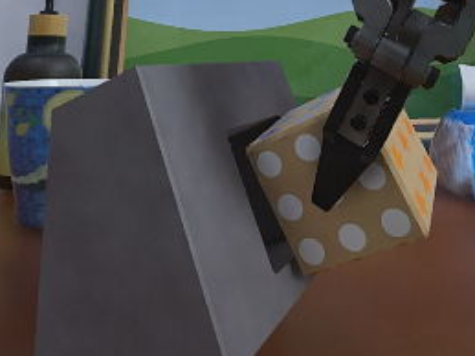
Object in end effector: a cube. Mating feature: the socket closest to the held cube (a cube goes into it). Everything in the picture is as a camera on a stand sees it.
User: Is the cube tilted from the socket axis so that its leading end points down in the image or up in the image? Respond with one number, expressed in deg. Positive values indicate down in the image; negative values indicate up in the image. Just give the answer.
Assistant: 1

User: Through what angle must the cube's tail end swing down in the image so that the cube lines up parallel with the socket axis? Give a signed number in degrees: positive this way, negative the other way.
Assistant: 1

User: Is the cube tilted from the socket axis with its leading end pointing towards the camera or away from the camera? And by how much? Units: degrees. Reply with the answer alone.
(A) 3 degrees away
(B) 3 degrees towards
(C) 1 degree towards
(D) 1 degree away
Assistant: A

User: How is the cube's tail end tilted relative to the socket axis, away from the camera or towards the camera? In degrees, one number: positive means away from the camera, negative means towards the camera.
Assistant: -3

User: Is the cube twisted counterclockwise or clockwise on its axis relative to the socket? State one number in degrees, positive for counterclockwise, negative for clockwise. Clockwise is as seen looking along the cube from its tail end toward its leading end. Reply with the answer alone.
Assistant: 10

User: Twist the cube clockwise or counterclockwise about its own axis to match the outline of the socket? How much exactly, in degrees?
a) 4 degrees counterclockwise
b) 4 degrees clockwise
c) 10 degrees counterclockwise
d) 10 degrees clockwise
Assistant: d

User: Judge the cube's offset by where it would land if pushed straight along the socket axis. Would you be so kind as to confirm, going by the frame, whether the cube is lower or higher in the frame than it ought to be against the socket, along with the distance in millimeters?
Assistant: Lower, 3.1 mm

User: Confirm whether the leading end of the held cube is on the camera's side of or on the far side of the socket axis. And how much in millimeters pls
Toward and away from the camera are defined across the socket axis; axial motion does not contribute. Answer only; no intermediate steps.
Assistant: Far side, 8.5 mm

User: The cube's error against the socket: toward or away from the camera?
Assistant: Away

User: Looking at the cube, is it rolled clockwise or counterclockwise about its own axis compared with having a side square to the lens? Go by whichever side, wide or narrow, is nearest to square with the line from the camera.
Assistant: Counterclockwise

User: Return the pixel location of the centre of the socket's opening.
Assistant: [277, 182]

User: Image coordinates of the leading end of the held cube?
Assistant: [294, 184]

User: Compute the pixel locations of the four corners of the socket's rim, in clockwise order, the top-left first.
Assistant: [224, 130], [279, 114], [322, 226], [274, 276]

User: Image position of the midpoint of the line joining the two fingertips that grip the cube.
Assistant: [335, 180]

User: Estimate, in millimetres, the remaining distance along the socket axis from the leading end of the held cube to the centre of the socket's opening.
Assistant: 3.2 mm

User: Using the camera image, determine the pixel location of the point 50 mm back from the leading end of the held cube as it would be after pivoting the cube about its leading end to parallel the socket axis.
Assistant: [398, 144]

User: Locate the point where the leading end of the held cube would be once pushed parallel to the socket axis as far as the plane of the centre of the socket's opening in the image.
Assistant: [288, 186]
